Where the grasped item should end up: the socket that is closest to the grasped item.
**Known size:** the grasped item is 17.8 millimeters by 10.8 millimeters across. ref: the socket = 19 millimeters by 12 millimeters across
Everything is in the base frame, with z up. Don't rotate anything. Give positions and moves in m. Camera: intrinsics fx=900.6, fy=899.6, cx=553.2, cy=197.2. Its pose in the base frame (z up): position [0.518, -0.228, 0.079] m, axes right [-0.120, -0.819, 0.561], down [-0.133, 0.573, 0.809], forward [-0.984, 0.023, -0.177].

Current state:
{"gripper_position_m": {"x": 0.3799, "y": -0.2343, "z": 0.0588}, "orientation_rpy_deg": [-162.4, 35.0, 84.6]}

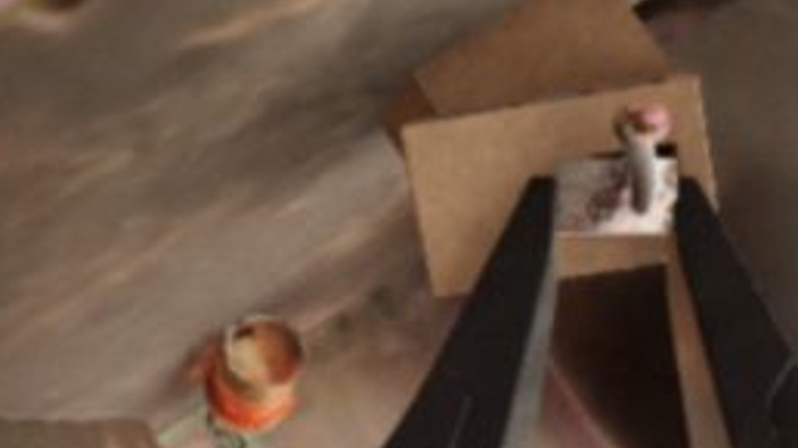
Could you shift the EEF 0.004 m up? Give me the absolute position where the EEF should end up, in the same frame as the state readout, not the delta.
{"x": 0.3799, "y": -0.2343, "z": 0.0628}
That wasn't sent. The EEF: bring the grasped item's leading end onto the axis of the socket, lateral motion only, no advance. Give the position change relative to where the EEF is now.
{"x": -0.0003, "y": -0.0025, "z": 0.0021}
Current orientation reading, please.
[-162.4, 35.0, 84.6]
